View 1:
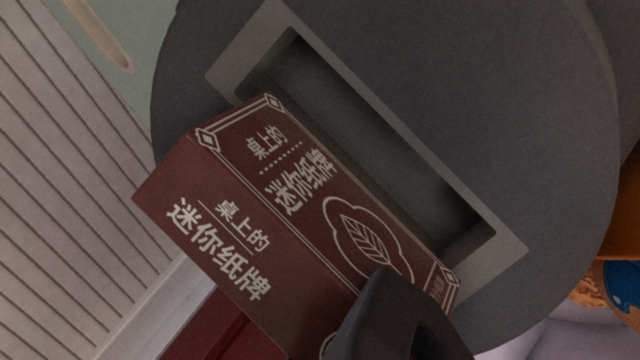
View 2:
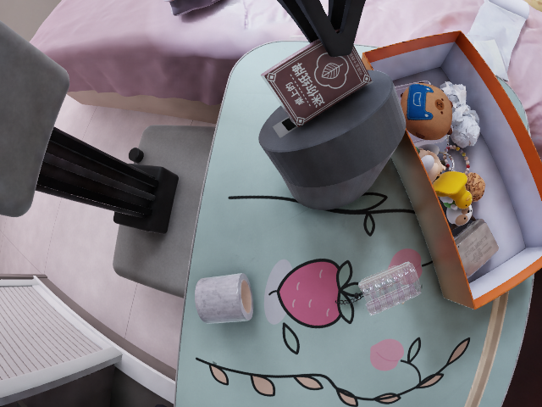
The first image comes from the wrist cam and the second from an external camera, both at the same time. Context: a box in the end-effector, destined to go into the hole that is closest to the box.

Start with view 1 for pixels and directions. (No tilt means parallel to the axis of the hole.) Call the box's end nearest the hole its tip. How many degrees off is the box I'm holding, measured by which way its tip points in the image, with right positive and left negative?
-2°
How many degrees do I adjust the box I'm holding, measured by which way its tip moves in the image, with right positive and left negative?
2°
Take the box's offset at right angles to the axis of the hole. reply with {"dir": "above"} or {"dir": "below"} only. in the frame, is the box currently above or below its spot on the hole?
{"dir": "below"}
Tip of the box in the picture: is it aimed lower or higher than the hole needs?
lower
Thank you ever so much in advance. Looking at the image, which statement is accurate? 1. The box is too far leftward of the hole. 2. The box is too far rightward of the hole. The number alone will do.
1
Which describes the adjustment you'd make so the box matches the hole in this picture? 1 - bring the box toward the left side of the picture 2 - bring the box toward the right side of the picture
2
